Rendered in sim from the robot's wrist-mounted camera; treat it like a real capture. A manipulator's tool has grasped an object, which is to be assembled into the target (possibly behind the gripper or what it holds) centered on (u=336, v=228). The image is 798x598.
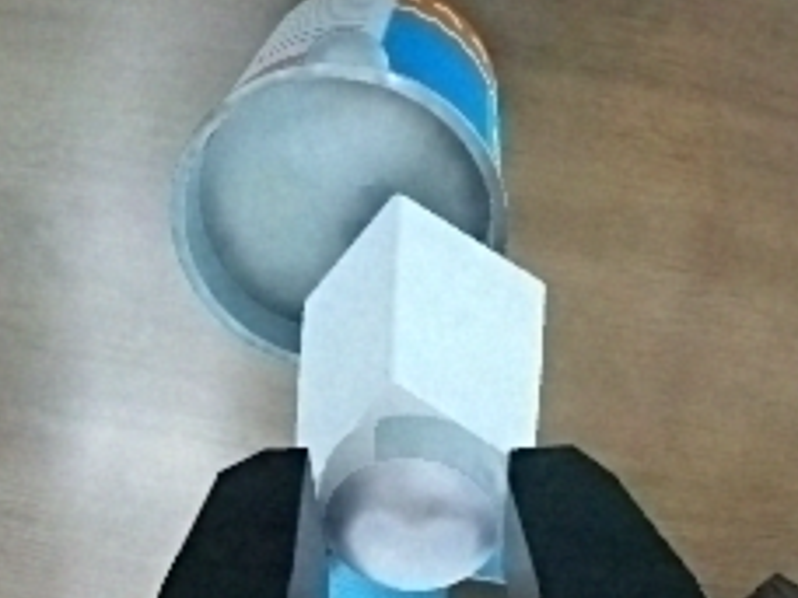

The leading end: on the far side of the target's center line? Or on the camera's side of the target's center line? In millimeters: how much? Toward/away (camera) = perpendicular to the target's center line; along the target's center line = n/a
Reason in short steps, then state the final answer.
Leading end at (426, 296), target at (336, 228)
Gap along the axis ≈ 1.5 mm
Pushed straight in, it lands at (426, 292)
Its miss has a component of 47.1 px away from the camera
Scale that way ≈ 4.54 px/mm
Offset = 47.1 / 4.54 = 10.4 mm
So: Far side, 10.4 mm
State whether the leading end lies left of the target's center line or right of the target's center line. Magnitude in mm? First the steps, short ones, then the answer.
Leading end at (426, 296), target at (336, 228)
Gap along the axis ≈ 1.5 mm
Pushed straight in, it lands at (426, 292)
Its miss has a component of 100.4 px right
Scale that way ≈ 5.1 px/mm
Offset = 100.4 / 5.1 = 19.7 mm
So: Right, 19.7 mm
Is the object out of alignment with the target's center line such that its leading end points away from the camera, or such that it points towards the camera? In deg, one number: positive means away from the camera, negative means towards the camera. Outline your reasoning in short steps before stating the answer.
Leading end at (426, 296)
50 mm back along its center line: (411, 445)
If it were straight, that would be at (411, 448)
The difference has a component of 2.7 px towards the camera
At about 5.08 px/mm, that's 2.7 / 5.08 = 0.5 mm
Its tail end leans asin(0.5 / 50) = 1° that way, so its leading end points away from the camera
So: 1
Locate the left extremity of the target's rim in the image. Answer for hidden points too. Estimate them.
(184, 199)
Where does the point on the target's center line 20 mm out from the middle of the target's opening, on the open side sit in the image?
(322, 275)
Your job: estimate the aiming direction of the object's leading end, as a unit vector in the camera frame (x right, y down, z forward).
[0.00, -0.42, 0.91]
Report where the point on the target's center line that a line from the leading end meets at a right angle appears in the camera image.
(335, 231)
